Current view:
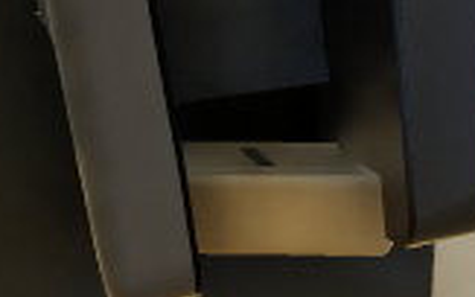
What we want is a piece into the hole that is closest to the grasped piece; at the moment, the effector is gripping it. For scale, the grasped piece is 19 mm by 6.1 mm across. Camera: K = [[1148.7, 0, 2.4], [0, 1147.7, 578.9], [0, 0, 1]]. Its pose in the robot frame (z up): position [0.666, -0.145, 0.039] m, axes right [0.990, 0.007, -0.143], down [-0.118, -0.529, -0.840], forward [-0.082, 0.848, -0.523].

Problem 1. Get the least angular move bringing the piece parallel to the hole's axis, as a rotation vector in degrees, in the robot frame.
[4, 0, 1]
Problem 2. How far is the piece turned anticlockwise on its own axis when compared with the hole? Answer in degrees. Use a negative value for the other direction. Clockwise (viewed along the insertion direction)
-8
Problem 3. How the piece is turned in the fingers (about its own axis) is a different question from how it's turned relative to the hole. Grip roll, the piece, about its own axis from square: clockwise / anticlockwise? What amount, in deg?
Clockwise, 14 deg
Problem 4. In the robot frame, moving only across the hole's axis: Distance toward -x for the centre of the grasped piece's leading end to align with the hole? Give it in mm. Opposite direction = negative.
+0.1
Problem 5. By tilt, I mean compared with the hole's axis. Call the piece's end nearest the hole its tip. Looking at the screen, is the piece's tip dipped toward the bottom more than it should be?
Yes
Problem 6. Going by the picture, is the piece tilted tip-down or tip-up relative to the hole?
tip-down
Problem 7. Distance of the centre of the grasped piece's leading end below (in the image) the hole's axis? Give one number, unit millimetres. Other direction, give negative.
+2.4
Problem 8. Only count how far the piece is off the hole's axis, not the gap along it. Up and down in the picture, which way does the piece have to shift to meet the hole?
Up
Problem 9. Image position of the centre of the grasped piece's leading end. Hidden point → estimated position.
(236,175)
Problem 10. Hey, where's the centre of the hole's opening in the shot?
(229,143)
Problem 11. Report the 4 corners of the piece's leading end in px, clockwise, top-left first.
(133,140), (346,141), (336,210), (129,209)
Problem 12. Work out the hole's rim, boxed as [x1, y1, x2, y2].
[110, 78, 347, 204]
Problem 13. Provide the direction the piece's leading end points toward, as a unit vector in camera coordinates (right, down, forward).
[0.03, -0.47, 0.88]
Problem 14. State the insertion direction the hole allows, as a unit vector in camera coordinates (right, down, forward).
[0.01, -0.53, 0.85]
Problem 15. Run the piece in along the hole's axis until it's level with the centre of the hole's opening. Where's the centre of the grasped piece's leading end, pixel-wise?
(232,170)
